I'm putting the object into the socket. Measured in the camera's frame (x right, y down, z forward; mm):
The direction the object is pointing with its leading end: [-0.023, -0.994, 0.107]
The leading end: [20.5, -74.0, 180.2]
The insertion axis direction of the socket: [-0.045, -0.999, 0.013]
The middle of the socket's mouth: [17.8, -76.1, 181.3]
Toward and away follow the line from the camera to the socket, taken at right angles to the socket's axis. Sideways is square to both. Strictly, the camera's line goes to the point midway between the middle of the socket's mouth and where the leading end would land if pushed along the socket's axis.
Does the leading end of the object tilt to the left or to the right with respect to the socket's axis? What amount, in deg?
1 degree right
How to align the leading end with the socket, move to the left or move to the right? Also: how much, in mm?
2.8 mm left
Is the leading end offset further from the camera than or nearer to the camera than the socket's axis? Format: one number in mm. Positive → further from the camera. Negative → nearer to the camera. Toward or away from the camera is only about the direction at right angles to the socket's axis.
-0.8
